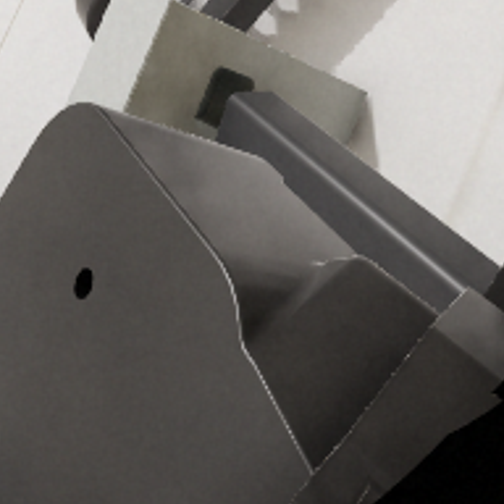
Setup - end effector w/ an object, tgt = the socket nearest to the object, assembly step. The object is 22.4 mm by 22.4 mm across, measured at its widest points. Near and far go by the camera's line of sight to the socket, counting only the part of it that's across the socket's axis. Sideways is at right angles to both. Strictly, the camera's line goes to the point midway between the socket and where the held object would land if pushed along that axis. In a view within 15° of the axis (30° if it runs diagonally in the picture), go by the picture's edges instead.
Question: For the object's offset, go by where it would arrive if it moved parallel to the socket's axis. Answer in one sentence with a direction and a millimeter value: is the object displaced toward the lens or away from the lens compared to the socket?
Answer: It is displaced 2.3 mm toward the lens.
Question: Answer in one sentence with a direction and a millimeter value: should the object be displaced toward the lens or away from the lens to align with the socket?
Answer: It should be displaced 2.3 mm away from the lens.
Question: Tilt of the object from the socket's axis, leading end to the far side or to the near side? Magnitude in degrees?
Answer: 2 deg to the far side
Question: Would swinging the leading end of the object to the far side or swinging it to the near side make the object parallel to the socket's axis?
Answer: near side
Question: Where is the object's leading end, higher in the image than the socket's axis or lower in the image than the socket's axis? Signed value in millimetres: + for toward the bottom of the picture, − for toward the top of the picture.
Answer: +2.4
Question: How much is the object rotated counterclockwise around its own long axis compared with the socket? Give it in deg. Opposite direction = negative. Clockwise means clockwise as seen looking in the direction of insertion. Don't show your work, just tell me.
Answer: +18
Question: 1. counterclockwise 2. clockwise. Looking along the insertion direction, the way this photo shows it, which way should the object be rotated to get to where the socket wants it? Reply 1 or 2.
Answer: 2
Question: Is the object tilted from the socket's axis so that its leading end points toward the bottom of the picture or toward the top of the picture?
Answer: up
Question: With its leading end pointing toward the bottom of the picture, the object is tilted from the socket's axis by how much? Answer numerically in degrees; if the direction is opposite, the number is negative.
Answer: -11
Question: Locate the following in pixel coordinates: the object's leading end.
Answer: (245, 117)
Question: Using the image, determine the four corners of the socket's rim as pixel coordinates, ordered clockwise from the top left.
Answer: (216, 64), (256, 79), (233, 136), (191, 125)
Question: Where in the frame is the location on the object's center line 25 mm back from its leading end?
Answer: (286, 153)
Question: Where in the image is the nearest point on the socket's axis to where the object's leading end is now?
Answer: (251, 113)
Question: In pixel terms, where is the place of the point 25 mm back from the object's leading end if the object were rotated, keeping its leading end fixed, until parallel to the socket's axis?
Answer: (295, 140)
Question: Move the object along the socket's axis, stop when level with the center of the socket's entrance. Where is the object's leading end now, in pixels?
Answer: (219, 105)
